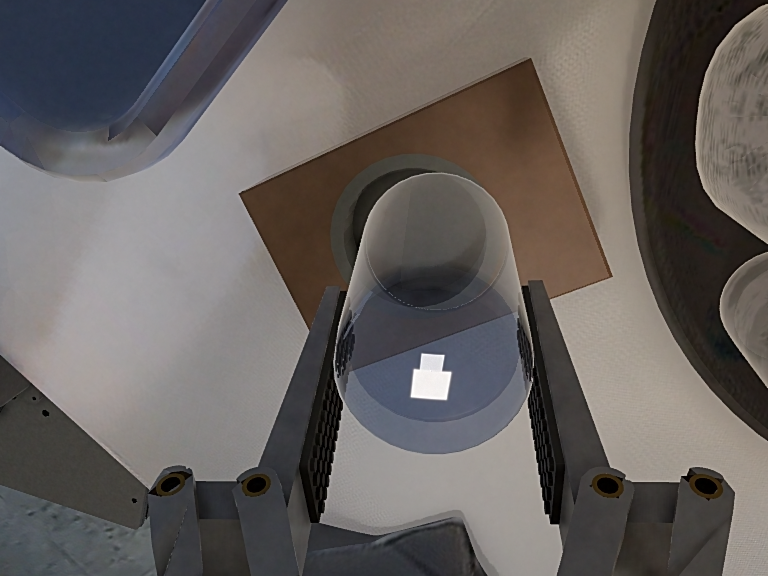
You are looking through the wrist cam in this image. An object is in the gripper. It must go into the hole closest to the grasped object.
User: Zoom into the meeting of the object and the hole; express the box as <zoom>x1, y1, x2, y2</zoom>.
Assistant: <zoom>320, 80, 630, 390</zoom>
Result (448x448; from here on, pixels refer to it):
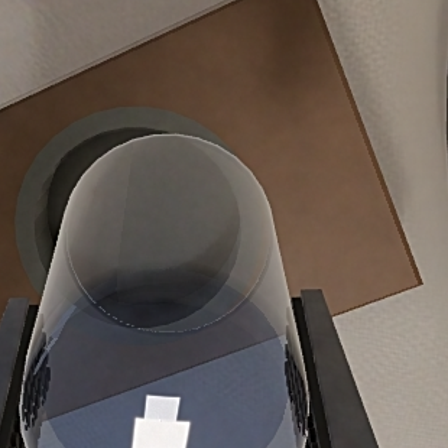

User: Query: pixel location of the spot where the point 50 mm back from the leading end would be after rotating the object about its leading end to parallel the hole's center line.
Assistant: (153, 291)

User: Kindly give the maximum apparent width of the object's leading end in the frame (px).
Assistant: 209 px

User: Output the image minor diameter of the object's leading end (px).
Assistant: 199 px

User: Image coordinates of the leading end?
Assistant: (167, 237)

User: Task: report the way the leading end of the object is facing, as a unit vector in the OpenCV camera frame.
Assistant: [0.08, -0.34, 0.94]

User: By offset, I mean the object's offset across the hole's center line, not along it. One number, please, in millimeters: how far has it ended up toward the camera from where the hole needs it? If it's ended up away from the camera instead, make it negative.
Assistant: +3 mm

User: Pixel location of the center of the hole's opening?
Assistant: (136, 231)

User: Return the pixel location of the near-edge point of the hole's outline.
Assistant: (166, 131)

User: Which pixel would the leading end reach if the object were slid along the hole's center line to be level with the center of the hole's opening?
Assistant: (168, 231)

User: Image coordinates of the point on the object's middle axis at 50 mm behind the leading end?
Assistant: (165, 293)

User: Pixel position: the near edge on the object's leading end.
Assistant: (198, 137)

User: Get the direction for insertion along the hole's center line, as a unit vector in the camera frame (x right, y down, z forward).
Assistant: [0.14, -0.33, 0.93]

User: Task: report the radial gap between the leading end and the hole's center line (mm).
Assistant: 10 mm
